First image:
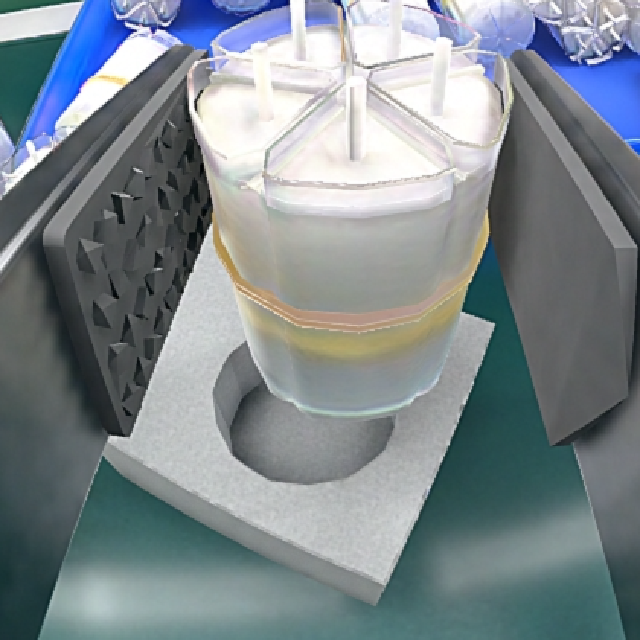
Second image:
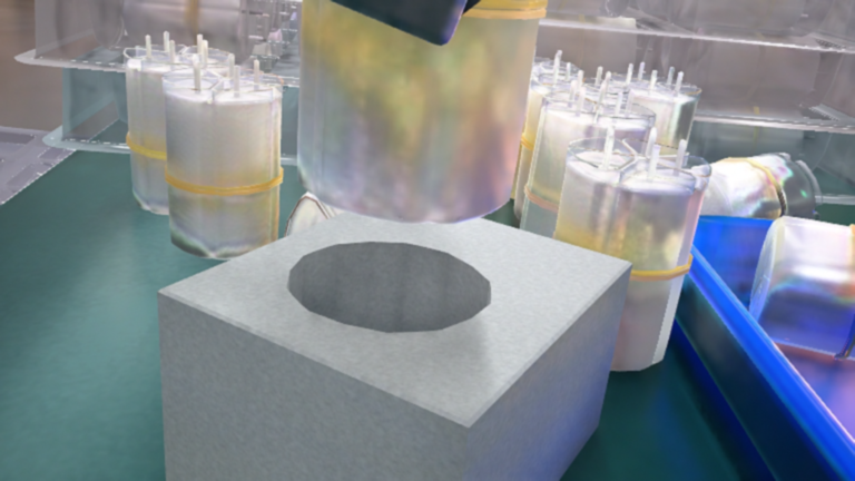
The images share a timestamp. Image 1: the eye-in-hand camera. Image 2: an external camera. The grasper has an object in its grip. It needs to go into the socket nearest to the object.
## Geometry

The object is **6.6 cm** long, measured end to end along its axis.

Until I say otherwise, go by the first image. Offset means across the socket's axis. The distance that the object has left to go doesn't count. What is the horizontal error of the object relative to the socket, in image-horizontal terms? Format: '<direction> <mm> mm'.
right 9.7 mm
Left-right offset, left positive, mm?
-9.7 mm
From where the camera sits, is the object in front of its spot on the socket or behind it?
behind
